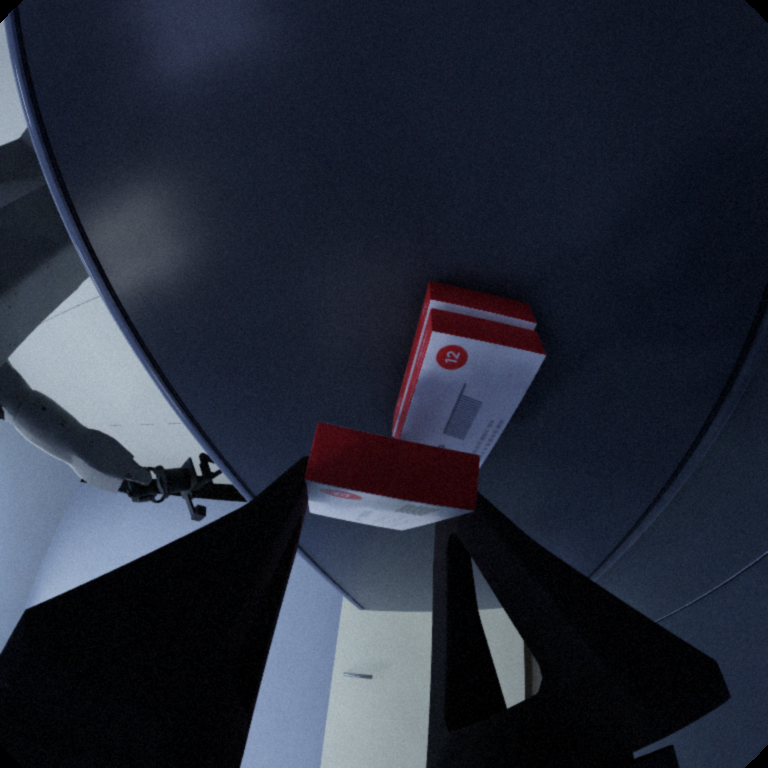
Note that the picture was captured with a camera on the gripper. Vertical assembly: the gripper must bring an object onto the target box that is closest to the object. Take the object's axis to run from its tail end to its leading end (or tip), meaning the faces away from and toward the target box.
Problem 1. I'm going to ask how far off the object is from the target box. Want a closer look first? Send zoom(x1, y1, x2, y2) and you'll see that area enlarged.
zoom(220, 220, 660, 660)
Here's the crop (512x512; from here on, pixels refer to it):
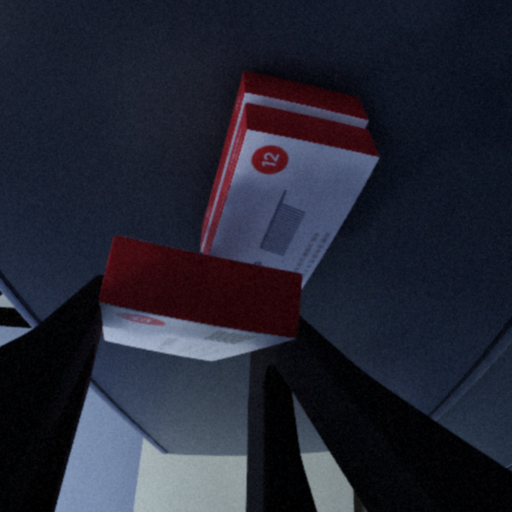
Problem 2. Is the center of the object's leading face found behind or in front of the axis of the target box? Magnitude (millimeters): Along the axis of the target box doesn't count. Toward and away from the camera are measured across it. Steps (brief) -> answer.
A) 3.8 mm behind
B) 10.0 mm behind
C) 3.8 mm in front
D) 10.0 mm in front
Leading end at (182,293), target box at (277,232)
Gap along the axis ≈ 24.2 mm
Pushed straight on, it lands at (189,223)
Its miss has a component of 8.6 px toward the viewer
Scale that way ≈ 2.27 px/mm
Offset = 8.6 / 2.27 = 3.8 mm
Final answer: C
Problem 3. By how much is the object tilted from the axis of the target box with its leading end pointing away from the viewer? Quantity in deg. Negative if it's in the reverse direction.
-18
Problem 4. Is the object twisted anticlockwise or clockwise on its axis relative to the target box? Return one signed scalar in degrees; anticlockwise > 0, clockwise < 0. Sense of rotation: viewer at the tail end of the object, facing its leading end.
-4
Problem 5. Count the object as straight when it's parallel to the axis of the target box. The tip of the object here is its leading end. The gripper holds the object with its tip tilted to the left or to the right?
The tip is tilted to the right.
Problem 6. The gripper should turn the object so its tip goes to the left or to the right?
So the tip goes to the left.
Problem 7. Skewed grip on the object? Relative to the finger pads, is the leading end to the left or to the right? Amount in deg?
0°
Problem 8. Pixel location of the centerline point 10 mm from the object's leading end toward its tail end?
(175,331)
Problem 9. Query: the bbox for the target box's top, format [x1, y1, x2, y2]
[197, 128, 382, 299]
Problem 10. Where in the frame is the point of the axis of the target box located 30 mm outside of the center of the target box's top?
(283,322)
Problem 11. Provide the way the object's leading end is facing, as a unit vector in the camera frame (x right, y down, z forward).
[0.16, -0.87, 0.46]
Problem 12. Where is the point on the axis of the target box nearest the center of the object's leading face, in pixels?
(282,302)
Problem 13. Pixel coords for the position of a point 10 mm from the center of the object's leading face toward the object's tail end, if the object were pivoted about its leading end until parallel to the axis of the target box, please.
(178,327)
